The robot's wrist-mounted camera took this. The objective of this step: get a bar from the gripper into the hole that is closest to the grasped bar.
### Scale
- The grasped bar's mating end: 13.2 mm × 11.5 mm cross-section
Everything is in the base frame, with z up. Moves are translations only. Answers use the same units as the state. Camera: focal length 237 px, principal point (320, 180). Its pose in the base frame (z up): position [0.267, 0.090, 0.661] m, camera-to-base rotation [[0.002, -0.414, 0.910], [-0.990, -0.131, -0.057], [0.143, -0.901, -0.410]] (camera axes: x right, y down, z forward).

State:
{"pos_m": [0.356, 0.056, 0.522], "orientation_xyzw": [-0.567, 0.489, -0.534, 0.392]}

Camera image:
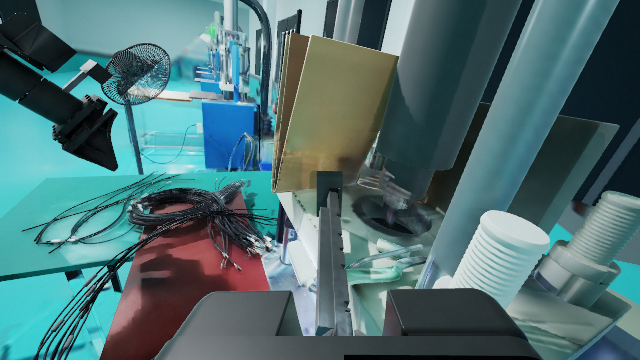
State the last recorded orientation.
[-0.567, 0.489, -0.534, 0.392]
